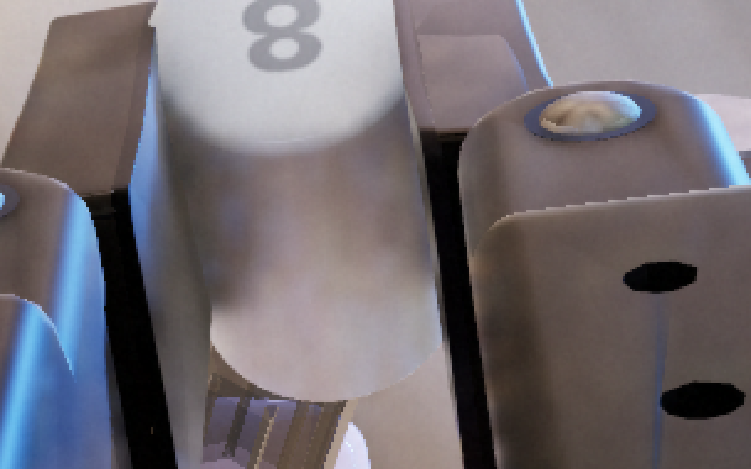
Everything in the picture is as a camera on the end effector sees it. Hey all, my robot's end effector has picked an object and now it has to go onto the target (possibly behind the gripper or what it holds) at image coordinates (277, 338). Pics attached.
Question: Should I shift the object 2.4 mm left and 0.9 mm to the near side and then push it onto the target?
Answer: Not yet. Tilt the object's top 16° right and 7° to the far side, pivoting on its lower end. Then make that move, and guide it straight on.

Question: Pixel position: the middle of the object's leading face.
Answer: (330, 287)

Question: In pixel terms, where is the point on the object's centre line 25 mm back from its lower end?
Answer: (287, 58)

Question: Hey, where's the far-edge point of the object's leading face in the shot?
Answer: (359, 181)

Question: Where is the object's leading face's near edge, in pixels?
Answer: (299, 401)

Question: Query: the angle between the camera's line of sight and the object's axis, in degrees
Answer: 34°

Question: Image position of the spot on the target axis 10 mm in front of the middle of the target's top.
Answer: (304, 251)

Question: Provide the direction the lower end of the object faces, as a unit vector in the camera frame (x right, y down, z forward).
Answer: [0.13, 0.70, 0.71]

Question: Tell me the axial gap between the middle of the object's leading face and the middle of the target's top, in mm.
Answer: 6.1 mm

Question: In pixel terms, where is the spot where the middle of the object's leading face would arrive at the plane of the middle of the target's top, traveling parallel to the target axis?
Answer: (313, 339)
